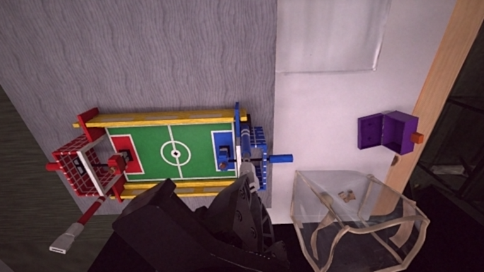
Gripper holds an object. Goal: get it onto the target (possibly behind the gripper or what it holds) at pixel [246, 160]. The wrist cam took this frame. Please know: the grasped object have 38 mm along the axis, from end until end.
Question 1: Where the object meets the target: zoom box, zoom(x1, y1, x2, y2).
zoom(200, 120, 300, 220)
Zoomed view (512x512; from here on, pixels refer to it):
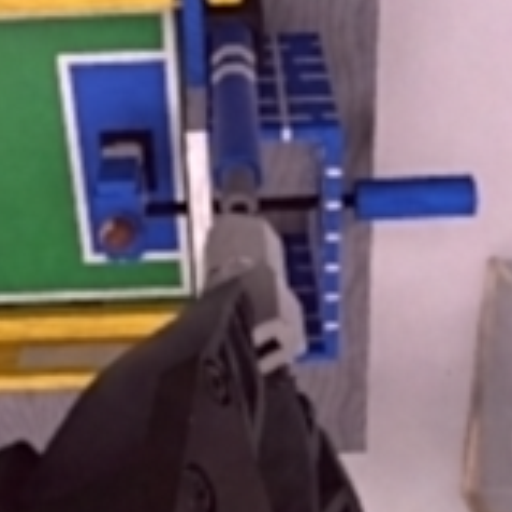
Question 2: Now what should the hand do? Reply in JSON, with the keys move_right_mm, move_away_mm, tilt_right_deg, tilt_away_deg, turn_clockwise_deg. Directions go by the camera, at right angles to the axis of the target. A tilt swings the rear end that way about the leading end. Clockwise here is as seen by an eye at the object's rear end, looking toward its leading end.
{"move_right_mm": 0.0, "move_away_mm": 2.2, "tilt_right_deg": 0, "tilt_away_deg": 7, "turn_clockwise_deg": 0}
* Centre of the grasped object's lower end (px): (240, 248)
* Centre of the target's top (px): (239, 209)
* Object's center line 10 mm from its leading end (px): (242, 273)
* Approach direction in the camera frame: [0.00, -0.46, 0.89]
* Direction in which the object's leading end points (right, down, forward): [0.00, -0.36, 0.93]
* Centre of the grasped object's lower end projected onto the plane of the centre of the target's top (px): (238, 201)
